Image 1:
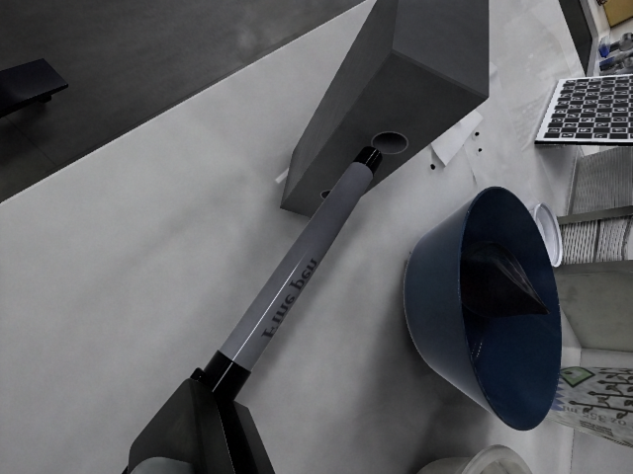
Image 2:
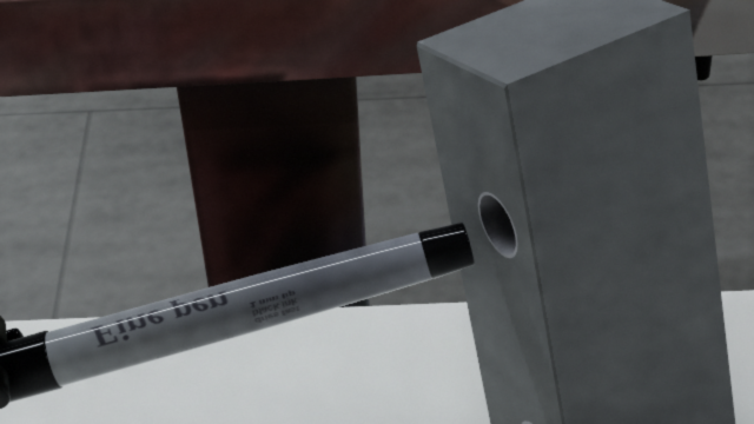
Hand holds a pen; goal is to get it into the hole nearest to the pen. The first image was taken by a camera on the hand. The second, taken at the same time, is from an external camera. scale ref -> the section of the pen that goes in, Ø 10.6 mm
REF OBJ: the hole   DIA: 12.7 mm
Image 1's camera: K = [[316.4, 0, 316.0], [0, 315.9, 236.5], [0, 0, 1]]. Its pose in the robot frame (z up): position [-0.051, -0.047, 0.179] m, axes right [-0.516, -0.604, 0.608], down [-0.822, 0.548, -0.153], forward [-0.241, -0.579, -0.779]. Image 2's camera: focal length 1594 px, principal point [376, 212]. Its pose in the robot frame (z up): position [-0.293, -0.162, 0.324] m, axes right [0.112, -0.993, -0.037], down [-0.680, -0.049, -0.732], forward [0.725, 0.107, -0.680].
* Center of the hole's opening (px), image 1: [389, 143]
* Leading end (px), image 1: [372, 154]
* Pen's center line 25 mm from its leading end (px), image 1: [340, 202]
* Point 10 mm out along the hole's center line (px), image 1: [386, 166]
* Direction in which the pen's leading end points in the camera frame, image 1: [0.52, -0.78, 0.35]
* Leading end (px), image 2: [470, 243]
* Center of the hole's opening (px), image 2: [497, 225]
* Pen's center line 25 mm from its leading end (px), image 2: [349, 276]
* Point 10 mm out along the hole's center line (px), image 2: [454, 244]
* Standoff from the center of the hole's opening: 4.4 mm
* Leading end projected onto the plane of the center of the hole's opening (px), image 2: [488, 234]
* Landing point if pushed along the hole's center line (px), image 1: [374, 144]
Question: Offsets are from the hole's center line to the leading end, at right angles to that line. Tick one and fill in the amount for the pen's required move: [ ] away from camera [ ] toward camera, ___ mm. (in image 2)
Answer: Toward camera, 5.8 mm
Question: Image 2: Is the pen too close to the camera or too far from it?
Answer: Too far
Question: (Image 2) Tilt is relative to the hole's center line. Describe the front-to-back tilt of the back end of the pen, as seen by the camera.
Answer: Leaning away from the camera
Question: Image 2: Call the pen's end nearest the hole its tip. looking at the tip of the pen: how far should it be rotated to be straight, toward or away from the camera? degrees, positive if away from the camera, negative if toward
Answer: +20°
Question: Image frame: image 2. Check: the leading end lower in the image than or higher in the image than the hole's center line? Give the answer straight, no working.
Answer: Lower
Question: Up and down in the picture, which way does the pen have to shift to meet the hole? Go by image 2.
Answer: Up
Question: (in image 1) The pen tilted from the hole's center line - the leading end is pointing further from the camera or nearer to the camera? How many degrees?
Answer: Further, 7°
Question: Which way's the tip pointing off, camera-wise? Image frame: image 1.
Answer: Away from the camera.
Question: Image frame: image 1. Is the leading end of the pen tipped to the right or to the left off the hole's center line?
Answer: Right
